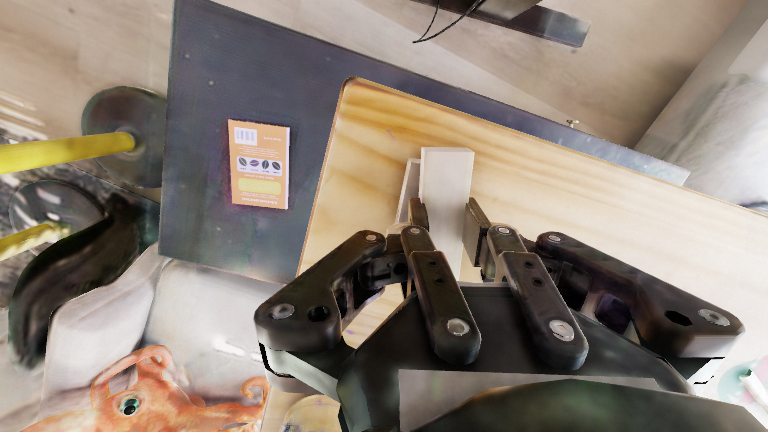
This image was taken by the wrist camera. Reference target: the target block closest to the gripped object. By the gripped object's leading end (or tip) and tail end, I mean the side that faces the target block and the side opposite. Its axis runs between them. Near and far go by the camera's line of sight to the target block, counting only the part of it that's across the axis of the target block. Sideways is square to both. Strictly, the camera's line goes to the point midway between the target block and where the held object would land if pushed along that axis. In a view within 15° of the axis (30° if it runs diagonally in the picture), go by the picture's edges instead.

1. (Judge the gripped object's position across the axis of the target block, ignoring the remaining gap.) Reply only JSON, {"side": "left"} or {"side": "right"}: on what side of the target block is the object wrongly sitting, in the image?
{"side": "right"}
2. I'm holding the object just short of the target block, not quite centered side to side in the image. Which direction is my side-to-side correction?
Leftward.
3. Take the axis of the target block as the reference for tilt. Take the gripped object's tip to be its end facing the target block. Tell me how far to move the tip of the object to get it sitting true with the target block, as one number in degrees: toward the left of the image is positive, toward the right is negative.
2°
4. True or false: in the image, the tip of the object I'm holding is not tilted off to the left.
True
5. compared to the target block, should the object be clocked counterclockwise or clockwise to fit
clockwise
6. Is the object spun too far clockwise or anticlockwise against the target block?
anticlockwise
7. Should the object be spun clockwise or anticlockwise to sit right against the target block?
clockwise
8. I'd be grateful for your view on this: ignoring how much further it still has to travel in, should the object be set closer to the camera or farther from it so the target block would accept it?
farther
